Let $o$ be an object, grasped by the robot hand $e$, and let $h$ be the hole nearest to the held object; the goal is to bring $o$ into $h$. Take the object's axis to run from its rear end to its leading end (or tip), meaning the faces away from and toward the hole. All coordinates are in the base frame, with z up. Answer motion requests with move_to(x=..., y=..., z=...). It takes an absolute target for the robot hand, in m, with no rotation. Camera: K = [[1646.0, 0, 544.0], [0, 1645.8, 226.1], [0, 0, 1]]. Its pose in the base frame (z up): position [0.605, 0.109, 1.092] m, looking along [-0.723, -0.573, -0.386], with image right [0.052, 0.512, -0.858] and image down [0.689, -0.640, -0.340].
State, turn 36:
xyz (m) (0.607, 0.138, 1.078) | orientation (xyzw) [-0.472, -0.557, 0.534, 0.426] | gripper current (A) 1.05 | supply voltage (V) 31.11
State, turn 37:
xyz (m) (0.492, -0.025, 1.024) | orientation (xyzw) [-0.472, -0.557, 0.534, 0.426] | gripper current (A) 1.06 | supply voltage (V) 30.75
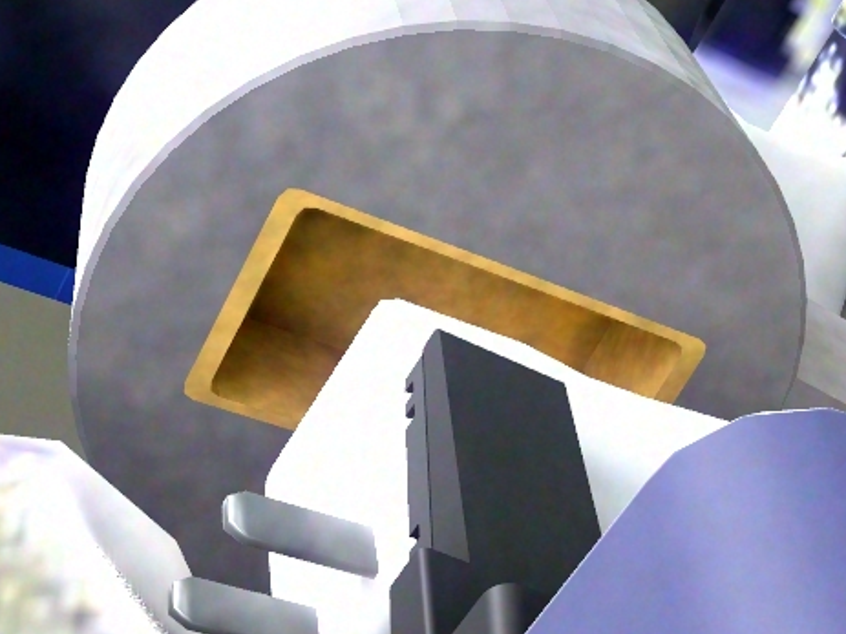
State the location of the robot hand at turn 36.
(0.607, 0.138, 1.078)

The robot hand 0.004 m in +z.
move_to(x=0.492, y=-0.025, z=1.028)

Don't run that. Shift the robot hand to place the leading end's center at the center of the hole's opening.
move_to(x=0.460, y=-0.047, z=1.024)
